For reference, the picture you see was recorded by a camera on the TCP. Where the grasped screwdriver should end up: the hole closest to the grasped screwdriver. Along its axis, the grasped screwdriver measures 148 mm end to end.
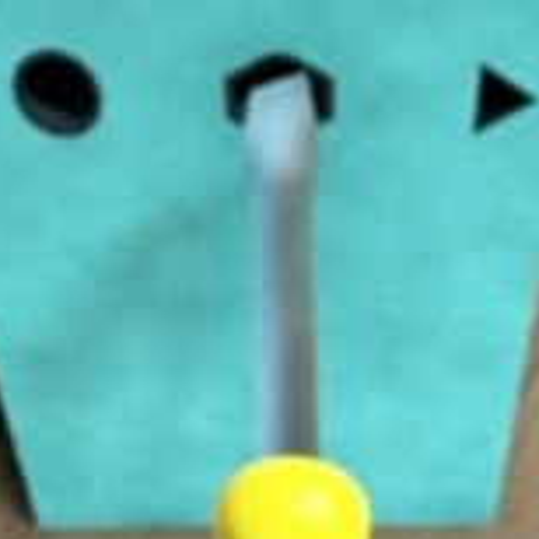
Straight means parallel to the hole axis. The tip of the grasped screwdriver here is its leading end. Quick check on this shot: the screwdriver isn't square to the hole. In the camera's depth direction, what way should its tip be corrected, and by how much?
Away from the camera, 2°

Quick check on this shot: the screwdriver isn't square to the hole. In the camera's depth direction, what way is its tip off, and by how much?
Toward the camera, 2°

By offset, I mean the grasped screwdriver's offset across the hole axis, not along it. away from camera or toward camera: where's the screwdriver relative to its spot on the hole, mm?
toward camera, 7.1 mm
